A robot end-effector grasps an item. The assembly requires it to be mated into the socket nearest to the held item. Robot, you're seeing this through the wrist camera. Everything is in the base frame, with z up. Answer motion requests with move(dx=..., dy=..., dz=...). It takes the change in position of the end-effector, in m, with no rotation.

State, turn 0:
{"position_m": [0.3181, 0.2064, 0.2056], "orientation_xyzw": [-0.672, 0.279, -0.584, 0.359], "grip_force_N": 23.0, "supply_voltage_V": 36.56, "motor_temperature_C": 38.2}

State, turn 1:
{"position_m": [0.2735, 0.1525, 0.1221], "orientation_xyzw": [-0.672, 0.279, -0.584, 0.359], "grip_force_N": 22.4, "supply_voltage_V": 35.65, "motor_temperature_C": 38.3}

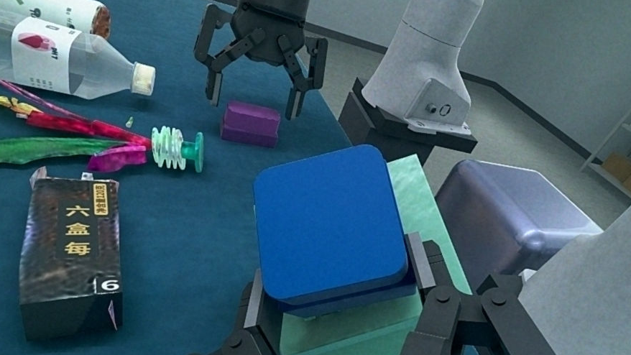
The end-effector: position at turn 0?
[0.3181, 0.2064, 0.2056]
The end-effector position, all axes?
[0.2735, 0.1525, 0.1221]
